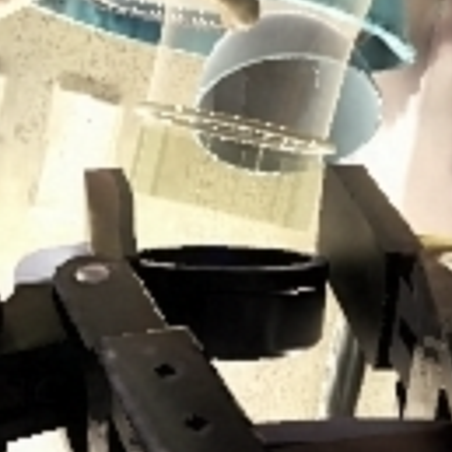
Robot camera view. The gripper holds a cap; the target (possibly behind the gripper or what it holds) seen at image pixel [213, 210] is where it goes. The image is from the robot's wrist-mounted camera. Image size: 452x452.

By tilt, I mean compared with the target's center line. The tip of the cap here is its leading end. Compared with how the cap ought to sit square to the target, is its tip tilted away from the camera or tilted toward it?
Toward it

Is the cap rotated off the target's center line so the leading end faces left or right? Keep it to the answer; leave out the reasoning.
left

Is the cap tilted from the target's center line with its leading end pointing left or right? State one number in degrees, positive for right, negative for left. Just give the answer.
-12
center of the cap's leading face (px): (221, 255)
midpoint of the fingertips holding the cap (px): (216, 212)
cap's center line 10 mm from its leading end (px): (221, 308)
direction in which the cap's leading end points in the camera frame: [0.01, -1.00, -0.01]
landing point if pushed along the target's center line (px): (231, 214)
